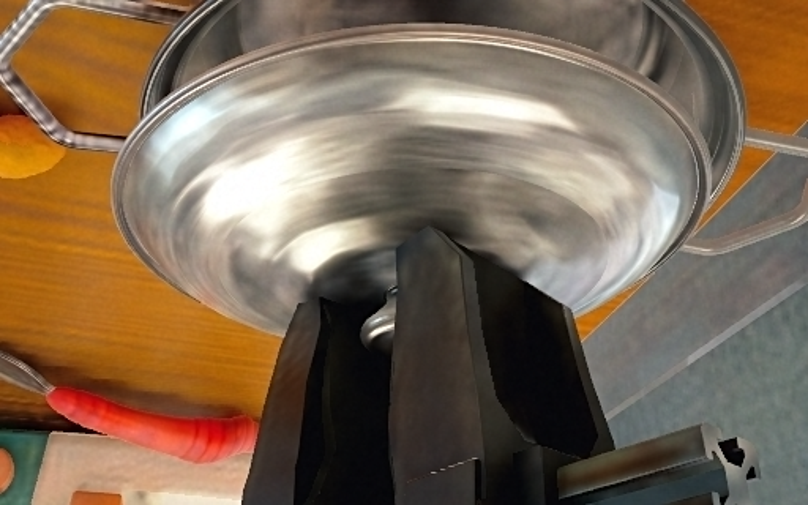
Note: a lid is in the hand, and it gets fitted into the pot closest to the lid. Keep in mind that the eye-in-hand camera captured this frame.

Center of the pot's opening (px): (438, 171)
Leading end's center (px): (413, 212)
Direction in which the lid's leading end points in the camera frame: [-0.02, -0.88, 0.47]
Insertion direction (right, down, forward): [0.03, -0.86, 0.52]
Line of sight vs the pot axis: 54 degrees
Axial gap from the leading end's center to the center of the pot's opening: 9 mm
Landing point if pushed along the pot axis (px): (414, 170)

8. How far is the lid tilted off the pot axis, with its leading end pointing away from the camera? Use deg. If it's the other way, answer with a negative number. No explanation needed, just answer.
-3

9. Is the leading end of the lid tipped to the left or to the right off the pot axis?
Left

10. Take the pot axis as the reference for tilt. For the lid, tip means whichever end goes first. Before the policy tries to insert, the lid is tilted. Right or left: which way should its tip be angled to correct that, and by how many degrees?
Right, 3 degrees
